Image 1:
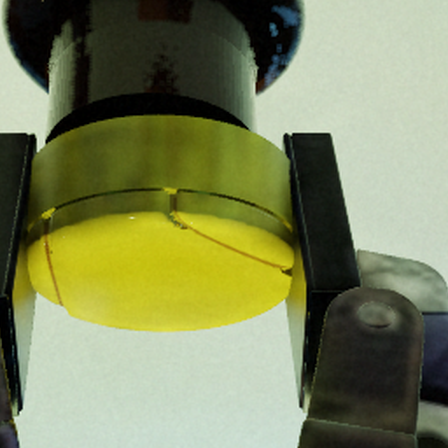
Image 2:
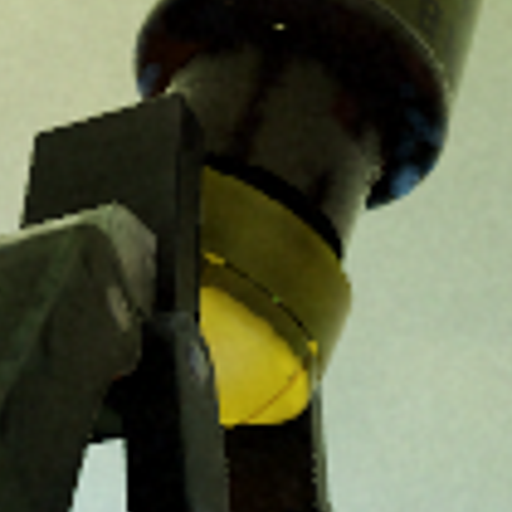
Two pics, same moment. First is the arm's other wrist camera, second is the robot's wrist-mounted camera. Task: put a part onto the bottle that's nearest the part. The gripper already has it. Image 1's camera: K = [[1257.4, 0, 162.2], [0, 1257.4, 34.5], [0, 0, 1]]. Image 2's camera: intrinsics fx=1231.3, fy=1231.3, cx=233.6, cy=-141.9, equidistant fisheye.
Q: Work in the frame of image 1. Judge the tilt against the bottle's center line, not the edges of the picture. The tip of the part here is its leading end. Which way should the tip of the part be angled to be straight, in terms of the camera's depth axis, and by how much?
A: Away from the camera, 6°
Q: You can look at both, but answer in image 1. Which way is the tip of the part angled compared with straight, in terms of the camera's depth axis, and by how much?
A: Toward the camera, 6°
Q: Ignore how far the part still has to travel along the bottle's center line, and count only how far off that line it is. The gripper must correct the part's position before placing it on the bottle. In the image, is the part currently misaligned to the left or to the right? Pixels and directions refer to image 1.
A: To the right
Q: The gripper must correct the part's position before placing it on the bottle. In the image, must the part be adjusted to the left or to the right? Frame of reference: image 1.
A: To the left
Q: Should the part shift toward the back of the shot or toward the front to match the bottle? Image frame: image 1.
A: Toward the front
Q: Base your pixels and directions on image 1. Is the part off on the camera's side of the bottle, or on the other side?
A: the other side
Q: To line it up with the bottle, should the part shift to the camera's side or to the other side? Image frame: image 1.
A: the camera's side
